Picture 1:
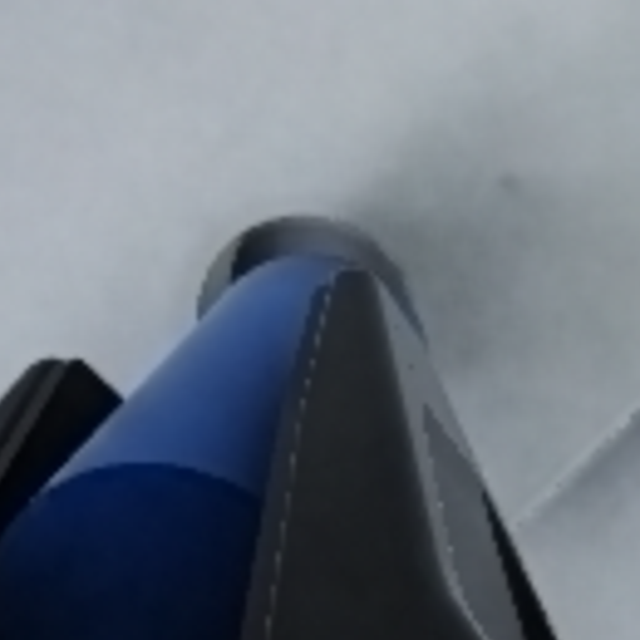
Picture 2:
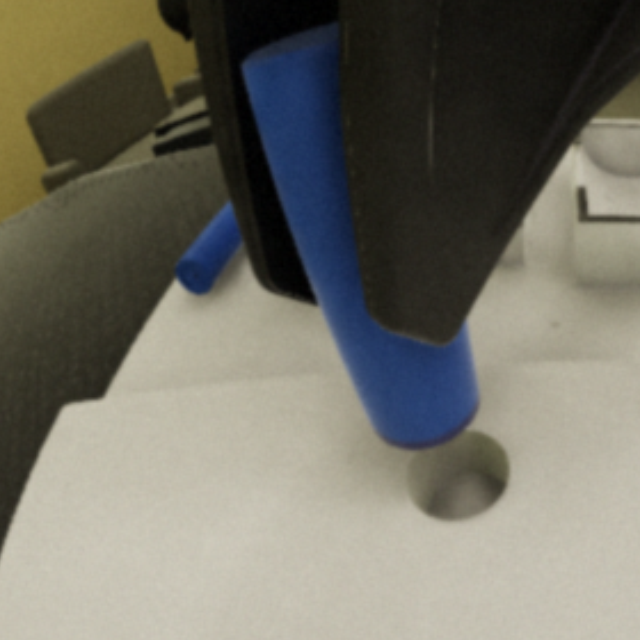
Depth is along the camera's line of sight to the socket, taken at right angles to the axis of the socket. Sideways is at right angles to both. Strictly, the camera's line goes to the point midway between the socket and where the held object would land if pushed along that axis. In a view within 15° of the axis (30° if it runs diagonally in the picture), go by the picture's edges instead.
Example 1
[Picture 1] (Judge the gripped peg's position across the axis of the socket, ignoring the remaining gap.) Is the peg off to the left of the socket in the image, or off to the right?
It's off to the right.

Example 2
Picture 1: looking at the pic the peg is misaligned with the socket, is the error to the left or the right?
to the right
